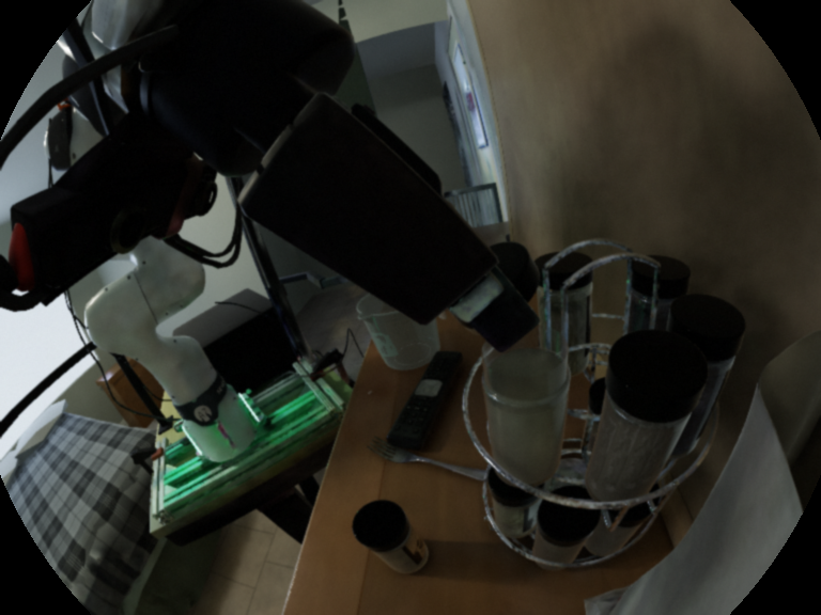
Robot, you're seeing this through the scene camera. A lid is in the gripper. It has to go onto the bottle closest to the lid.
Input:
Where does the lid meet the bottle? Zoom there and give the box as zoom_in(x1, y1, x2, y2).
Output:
zoom_in(380, 220, 650, 490)
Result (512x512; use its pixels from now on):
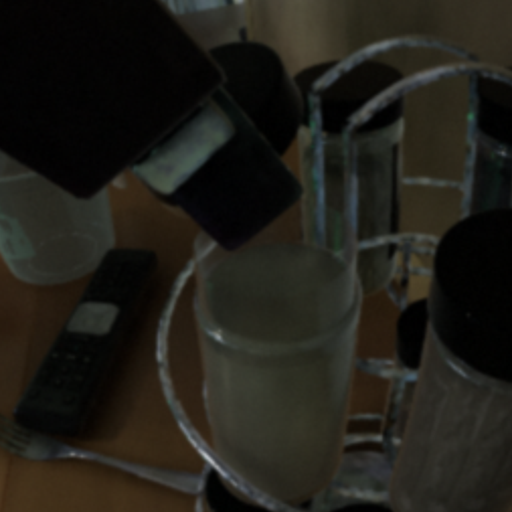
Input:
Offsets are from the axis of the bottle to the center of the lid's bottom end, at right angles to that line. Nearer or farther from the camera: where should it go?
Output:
nearer
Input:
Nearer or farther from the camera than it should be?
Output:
farther
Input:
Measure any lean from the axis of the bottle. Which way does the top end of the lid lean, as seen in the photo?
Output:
Left
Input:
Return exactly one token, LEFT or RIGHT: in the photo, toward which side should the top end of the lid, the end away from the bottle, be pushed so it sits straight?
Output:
RIGHT
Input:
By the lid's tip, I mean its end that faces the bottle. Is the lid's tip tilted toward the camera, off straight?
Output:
No.
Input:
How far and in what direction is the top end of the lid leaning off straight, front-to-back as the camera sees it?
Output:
12° toward the camera
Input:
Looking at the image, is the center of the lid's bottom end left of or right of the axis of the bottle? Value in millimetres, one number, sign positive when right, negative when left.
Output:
-10.0
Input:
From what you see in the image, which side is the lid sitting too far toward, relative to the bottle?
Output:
The left
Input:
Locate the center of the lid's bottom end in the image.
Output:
(220, 136)
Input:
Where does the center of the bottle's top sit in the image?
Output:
(276, 287)
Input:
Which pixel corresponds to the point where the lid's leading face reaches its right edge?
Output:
(302, 97)
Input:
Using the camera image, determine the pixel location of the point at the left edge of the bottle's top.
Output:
(193, 295)
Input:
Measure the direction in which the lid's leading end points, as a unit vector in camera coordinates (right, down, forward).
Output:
[0.61, 0.67, 0.43]
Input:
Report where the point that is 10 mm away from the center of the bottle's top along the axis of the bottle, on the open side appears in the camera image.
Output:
(274, 255)
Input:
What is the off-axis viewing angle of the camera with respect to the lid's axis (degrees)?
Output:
57
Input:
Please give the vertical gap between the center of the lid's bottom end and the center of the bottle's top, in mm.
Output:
34.0
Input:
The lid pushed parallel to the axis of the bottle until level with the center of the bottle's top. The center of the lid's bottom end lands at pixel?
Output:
(235, 248)
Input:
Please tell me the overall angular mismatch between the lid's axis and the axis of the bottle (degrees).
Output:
24
